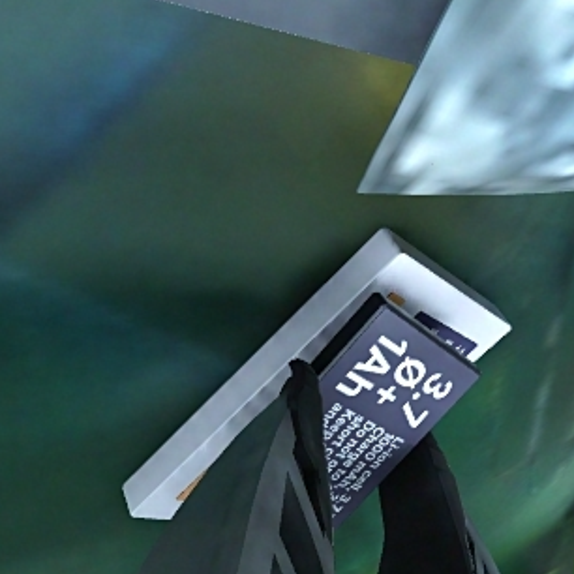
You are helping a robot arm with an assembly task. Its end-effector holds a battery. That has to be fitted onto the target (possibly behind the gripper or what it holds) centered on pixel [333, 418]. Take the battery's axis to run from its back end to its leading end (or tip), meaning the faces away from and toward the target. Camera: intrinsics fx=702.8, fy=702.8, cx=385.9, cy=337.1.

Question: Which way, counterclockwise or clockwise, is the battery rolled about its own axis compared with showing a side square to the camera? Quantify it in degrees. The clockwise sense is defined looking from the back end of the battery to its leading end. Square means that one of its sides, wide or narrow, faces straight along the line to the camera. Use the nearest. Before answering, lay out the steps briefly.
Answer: Across its leading end, its midline runs from (261, 509) to (427, 327)
Square to the camera, that would run from (229, 486) to (450, 357)
So it's rolled about 24° counterclockwise
Final answer: Counterclockwise, 24°

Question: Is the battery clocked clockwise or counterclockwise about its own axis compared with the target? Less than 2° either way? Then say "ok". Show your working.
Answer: Across its leading end, its midline runs from (261, 509) to (427, 327)
Matched to the target, that would run from (263, 510) to (425, 325)
So it's rolled about 1° clockwise
Final answer: ok

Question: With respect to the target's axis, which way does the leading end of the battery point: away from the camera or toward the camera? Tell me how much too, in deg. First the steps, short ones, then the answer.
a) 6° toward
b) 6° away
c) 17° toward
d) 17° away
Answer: If it were straight, the battery would be seen about 61° from end-on
It's seen about 44° from end-on
Its back end leans 61 - 44 = 17° toward the camera, so its leading end points away from the camera
Final answer: d

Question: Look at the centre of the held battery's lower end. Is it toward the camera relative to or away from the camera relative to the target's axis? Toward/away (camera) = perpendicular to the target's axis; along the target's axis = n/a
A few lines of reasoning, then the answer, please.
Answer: Leading end at (342, 420), target at (333, 418)
Gap along the axis ≈ 10.9 mm
Pushed straight on, it lands at (320, 381)
Its miss has a component of 38.5 px toward the camera
Scale that way ≈ 2.33 px/mm
Offset = 38.5 / 2.33 = 16.5 mm
Final answer: Toward
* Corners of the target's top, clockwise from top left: (127, 519), (404, 251), (515, 328), (285, 531)
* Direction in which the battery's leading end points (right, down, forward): [-0.40, -0.52, 0.76]
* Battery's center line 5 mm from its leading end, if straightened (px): (352, 440)
